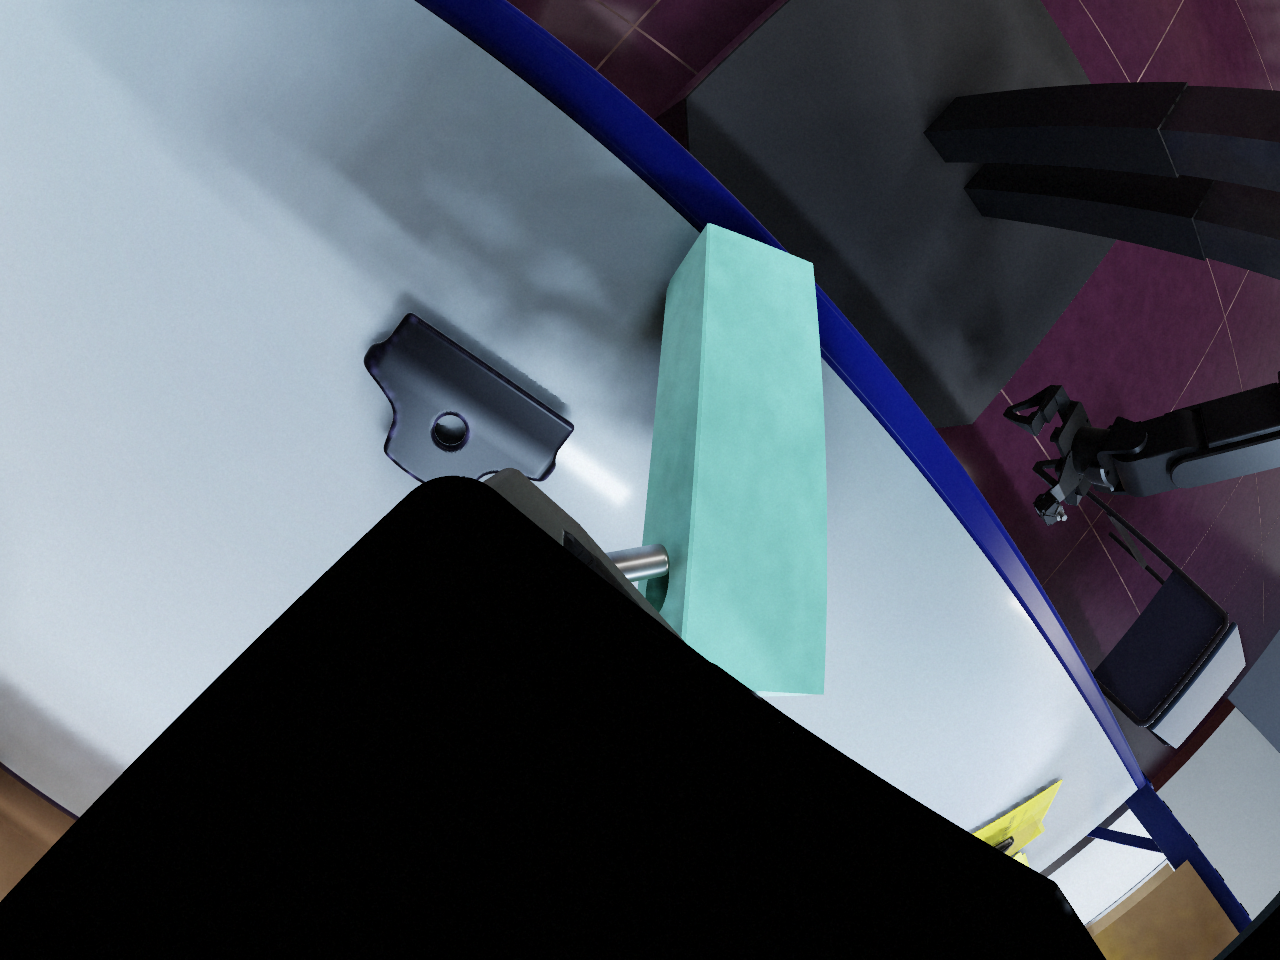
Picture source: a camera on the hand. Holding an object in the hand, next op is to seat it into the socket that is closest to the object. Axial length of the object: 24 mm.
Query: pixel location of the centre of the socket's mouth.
(656, 586)

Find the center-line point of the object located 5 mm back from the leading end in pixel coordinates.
(633, 564)

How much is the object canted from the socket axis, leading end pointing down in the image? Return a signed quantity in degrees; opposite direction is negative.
-19.8

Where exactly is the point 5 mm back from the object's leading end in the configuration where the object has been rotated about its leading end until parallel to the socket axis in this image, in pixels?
(633, 553)

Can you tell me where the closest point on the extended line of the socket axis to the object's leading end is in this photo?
(649, 585)

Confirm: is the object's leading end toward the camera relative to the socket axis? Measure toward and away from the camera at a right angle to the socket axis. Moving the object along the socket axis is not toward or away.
Yes

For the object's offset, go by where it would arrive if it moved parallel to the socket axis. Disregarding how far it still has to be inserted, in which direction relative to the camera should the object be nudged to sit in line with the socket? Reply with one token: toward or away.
away

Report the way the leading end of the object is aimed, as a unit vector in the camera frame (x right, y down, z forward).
[0.93, -0.13, 0.34]

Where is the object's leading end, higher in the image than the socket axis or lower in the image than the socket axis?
Higher

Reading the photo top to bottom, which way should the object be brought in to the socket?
Toward the bottom

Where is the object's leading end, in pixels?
(664, 558)

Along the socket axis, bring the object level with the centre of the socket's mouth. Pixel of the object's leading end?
(672, 560)
